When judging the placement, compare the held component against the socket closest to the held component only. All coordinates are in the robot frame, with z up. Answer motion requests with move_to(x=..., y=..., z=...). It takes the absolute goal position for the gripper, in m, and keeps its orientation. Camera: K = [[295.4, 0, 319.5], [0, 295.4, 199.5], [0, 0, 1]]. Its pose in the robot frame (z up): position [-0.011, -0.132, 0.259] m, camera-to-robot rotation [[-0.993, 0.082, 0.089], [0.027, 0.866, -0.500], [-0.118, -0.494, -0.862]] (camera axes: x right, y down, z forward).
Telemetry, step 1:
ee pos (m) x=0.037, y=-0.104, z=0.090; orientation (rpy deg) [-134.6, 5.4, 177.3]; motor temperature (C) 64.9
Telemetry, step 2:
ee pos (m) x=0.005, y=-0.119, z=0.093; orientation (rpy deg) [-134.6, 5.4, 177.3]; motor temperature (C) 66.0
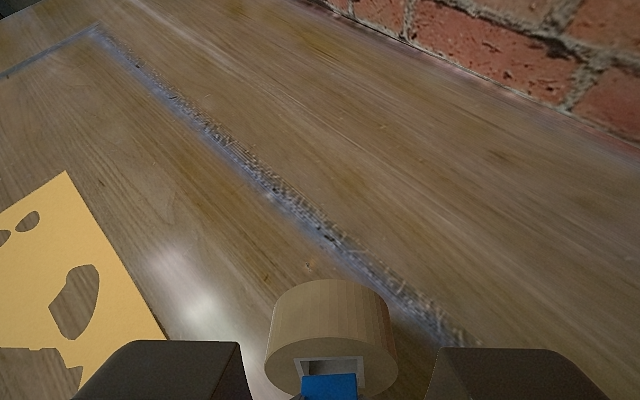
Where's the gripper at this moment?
x=0.005, y=-0.119, z=0.093
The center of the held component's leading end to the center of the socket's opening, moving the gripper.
move_to(x=0.006, y=-0.124, z=0.087)
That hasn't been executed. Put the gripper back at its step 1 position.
move_to(x=0.037, y=-0.104, z=0.090)
